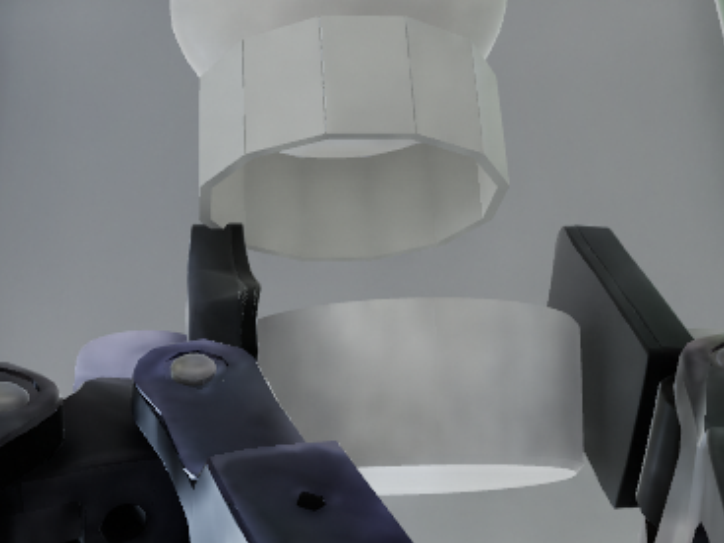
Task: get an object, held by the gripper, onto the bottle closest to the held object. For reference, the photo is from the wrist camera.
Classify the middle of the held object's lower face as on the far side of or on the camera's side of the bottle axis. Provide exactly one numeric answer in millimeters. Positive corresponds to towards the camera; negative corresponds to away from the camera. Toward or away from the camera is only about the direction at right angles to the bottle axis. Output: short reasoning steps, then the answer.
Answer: Leading end at (405, 336), bottle at (352, 205)
Gap along the axis ≈ 12.6 mm
Pushed straight on, it lands at (400, 244)
Its miss has a component of 42.1 px away from the camera
Scale that way ≈ 3.06 px/mm
Offset = 42.1 / 3.06 = 13.8 mm
Final answer: -13.8
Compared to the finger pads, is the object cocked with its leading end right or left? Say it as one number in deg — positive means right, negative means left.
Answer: 0
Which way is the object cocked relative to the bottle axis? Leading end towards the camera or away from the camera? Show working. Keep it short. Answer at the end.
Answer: Leading end at (405, 336)
10 mm back along its center line: (407, 414)
If it were straight, that would be at (409, 412)
The difference has a component of 2.2 px away from the camera
At about 1.96 px/mm, that's 2.2 / 1.96 = 1.1 mm
Its back end leans asin(1.1 / 10) = 6° that way, so its leading end points towards the camera
Final answer: Towards
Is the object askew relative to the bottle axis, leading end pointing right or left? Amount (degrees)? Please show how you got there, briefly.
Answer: Leading end at (405, 336)
10 mm back along its center line: (407, 414)
If it were straight, that would be at (409, 412)
The difference has a component of 2.3 px left
At about 7.99 px/mm, that's 2.3 / 7.99 = 0.3 mm
Its back end leans asin(0.3 / 10) = 2° that way, so its leading end points right
Final answer: 2° right
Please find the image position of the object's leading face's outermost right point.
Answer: (578, 329)
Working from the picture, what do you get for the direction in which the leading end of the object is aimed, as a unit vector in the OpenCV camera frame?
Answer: [0.03, -0.93, 0.37]
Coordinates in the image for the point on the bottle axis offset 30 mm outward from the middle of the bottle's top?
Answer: (362, 447)
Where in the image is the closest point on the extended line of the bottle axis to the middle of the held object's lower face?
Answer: (357, 303)
